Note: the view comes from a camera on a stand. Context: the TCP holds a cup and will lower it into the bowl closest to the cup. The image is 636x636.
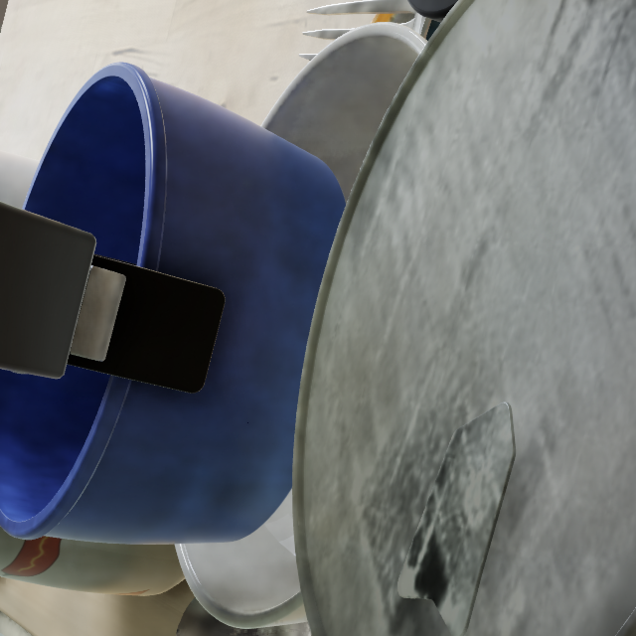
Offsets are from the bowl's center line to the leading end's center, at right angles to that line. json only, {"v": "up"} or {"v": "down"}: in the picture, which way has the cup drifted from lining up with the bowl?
{"v": "down"}

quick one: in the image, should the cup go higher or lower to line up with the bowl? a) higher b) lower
a

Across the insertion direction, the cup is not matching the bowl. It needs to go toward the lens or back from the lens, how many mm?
Toward the lens, 5.8 mm.

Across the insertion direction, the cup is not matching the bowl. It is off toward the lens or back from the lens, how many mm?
Back from the lens, 5.8 mm.

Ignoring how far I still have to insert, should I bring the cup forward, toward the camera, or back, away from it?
I should bring it forward.
